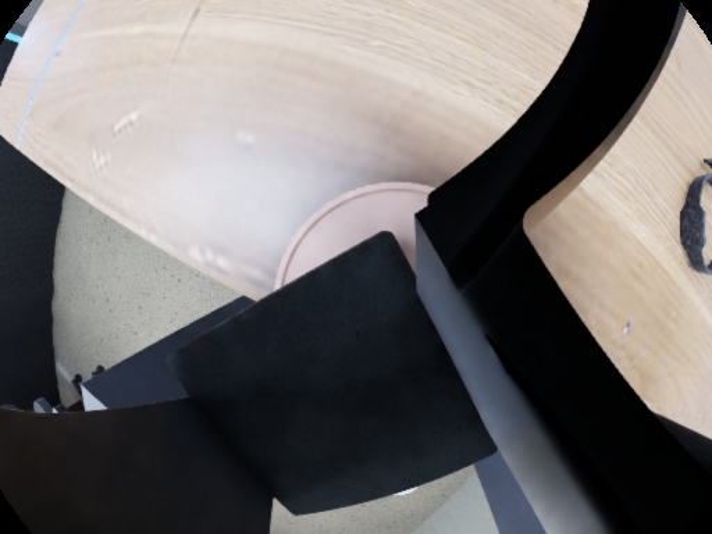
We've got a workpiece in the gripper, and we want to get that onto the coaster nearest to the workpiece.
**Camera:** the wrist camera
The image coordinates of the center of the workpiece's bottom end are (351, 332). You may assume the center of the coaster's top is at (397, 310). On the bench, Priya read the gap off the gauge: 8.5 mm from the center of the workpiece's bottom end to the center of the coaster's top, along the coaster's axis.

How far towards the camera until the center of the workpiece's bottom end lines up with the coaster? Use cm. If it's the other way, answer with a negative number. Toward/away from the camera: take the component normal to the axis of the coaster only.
0.52

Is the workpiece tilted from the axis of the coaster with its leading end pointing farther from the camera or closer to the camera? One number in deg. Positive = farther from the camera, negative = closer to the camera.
0

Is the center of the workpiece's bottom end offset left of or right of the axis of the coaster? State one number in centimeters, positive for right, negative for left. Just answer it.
-1.66

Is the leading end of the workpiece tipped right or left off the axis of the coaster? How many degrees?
right, 1°
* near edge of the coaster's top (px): (394, 189)
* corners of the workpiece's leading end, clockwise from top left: (254, 302), (383, 229), (450, 357), (325, 413)
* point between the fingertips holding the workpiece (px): (340, 364)
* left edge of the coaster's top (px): (280, 311)
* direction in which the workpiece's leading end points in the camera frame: [0.07, -0.12, 0.99]
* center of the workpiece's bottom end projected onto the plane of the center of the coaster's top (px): (353, 324)
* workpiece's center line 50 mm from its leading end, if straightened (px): (332, 419)
